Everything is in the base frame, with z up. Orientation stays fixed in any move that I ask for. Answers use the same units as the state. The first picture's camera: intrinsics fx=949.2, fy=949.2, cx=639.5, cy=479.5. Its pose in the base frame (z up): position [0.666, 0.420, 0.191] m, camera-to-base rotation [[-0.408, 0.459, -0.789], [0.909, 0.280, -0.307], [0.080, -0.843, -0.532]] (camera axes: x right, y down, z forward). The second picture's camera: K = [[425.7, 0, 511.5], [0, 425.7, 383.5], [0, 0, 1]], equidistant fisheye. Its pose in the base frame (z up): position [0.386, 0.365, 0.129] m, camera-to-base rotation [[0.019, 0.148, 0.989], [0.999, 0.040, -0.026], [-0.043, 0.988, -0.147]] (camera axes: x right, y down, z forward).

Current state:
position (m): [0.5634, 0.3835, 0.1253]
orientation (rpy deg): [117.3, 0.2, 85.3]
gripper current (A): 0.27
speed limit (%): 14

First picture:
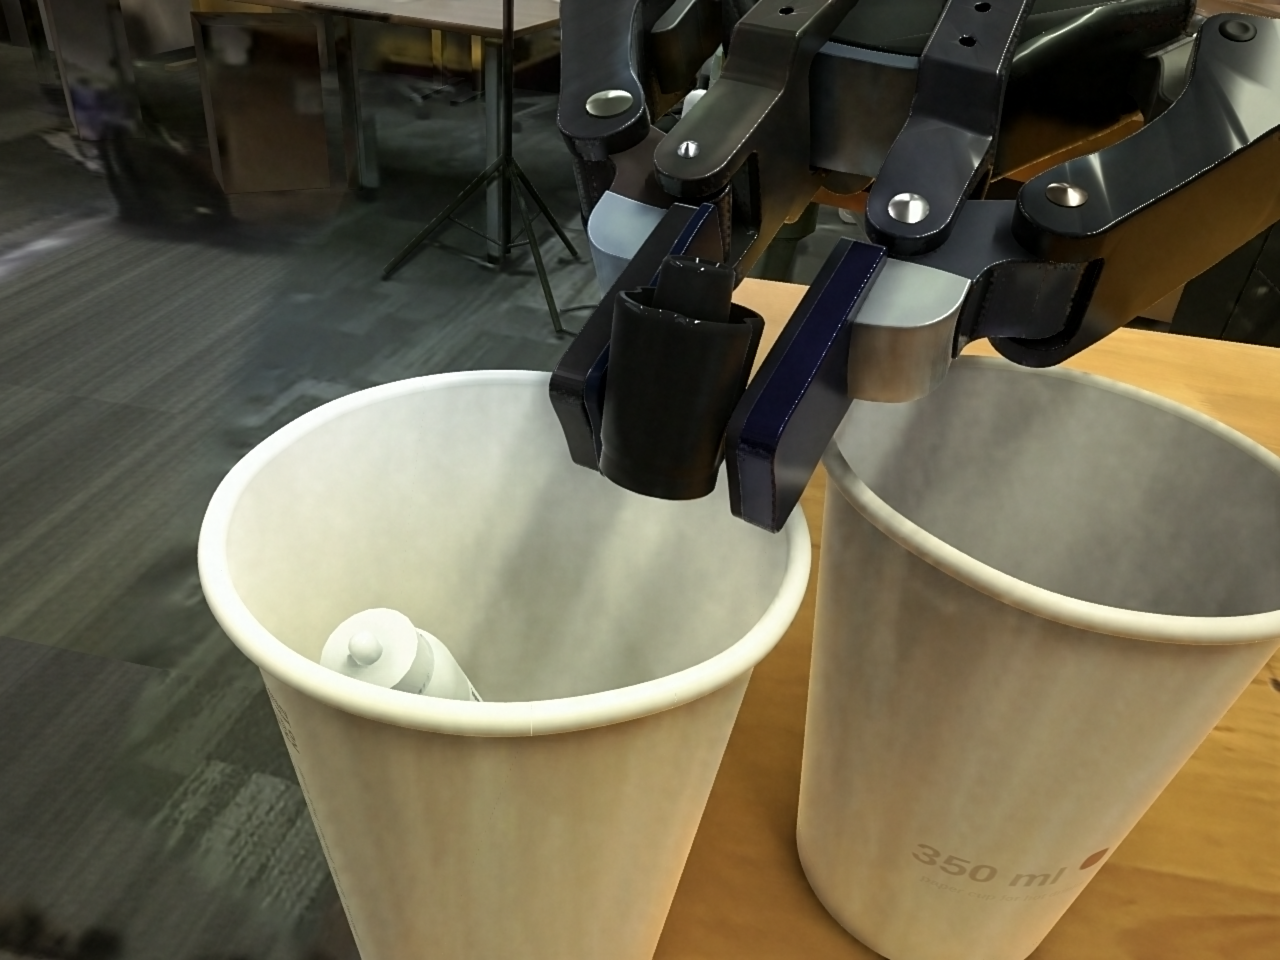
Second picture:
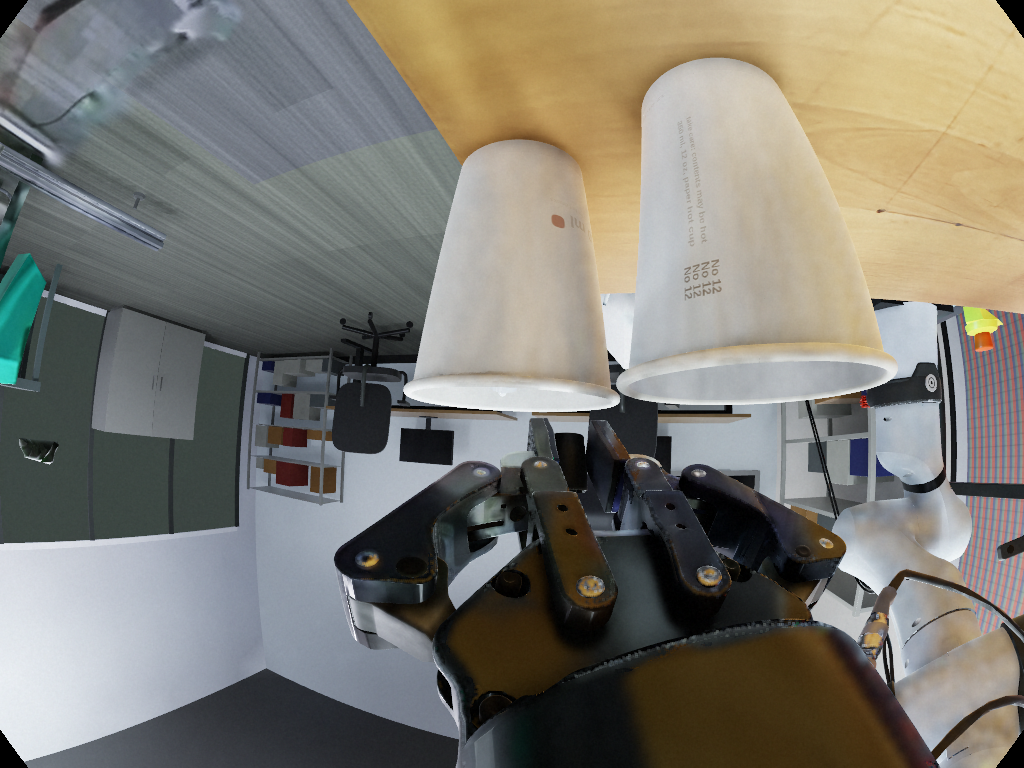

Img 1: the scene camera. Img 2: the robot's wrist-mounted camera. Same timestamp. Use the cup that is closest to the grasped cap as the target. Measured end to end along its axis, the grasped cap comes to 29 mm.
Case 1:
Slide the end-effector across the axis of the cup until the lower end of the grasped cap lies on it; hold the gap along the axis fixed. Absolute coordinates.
[0.5596, 0.3605, 0.1253]
